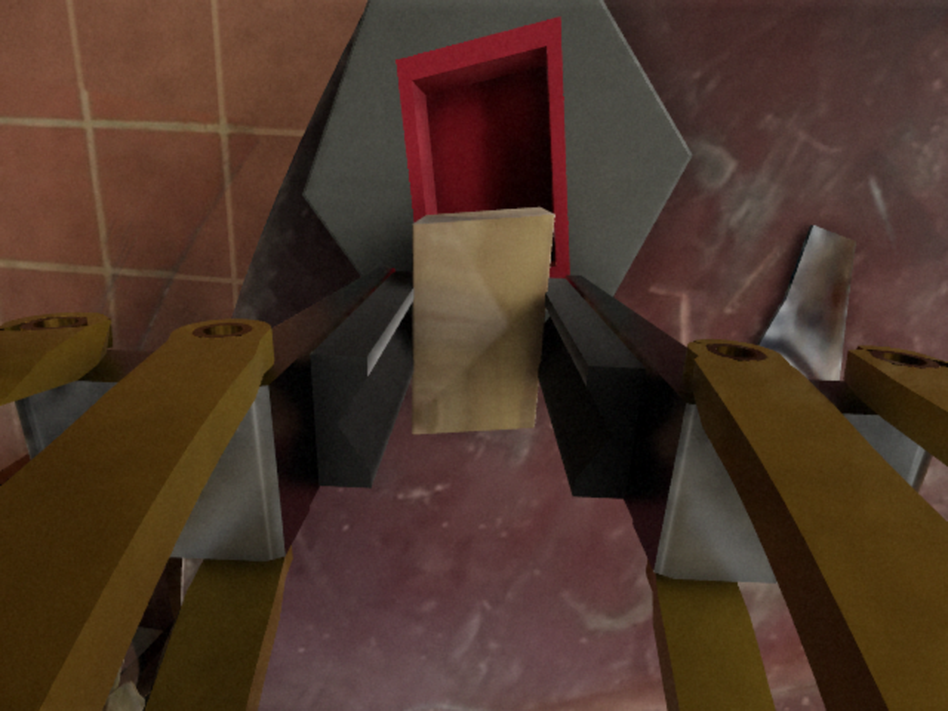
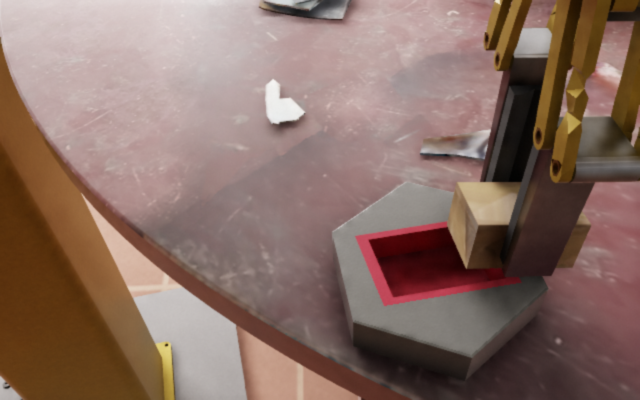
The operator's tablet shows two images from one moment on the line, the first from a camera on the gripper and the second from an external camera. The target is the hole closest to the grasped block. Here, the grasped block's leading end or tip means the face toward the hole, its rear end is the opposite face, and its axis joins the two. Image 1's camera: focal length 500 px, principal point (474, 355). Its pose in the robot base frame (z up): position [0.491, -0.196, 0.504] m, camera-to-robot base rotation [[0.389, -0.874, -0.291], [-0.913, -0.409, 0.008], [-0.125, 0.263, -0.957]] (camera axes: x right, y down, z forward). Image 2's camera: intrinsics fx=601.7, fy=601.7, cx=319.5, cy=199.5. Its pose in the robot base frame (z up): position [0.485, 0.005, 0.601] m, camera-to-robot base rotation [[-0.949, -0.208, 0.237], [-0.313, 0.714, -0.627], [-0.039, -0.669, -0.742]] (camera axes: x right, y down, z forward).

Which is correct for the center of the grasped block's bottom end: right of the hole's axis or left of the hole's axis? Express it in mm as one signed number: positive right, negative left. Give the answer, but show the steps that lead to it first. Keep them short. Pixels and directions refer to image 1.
Leading end at (478, 303), hole at (486, 175)
Gap along the axis ≈ 6.5 mm
Pushed straight in, it lands at (481, 300)
Its miss has a component of 4.5 px left
Scale that way ≈ 3.5 px/mm
Offset = 4.5 / 3.5 = 1.3 mm
Final answer: -1.3
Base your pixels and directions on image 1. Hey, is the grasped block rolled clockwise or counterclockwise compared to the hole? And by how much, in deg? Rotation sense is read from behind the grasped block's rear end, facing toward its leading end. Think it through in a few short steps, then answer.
Across its leading end, its midline runs from (425, 301) to (531, 306)
Matched to the hole, that would run from (425, 308) to (532, 299)
So it's rolled about 8° clockwise
Final answer: 8 deg clockwise
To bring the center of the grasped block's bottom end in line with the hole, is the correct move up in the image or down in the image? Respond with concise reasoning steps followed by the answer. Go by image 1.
Leading end at (478, 303), hole at (486, 175)
Gap along the axis ≈ 6.5 mm
Pushed straight in, it lands at (481, 300)
Its miss has a component of 123.9 px down in the image
Scale that way ≈ 3.61 px/mm
Offset = 123.9 / 3.61 = 34.3 mm
Final answer: up
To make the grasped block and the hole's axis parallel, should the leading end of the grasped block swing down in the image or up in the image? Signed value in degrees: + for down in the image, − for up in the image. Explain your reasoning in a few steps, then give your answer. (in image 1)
Leading end at (478, 303)
20 mm back along its center line: (478, 323)
If it were straight, that would be at (468, 317)
The difference has a component of 6.0 px down in the image
At about 4.05 px/mm, that's 6.0 / 4.05 = 1.5 mm
Its rear end leans asin(1.5 / 20) = 4° that way, so its leading end points up in the image
Final answer: 4
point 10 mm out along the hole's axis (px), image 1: (482, 172)
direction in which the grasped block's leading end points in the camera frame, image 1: [0.01, -0.34, 0.94]
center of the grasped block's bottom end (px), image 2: (507, 245)
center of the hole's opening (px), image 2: (435, 258)
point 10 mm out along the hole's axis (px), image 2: (437, 245)
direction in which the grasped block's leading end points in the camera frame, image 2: [-0.03, 0.75, 0.66]
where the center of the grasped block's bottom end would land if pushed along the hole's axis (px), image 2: (504, 254)
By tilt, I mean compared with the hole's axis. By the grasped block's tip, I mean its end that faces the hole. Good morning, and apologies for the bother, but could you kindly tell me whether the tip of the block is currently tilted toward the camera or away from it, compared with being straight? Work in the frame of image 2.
Toward
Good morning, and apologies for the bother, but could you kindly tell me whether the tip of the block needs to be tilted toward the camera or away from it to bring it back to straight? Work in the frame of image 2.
Away
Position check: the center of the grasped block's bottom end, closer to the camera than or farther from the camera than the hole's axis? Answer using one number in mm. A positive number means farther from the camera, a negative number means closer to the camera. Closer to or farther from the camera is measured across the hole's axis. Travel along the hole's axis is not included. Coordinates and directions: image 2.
13.2
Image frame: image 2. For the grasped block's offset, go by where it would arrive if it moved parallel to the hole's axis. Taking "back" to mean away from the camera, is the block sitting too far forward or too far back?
too far back
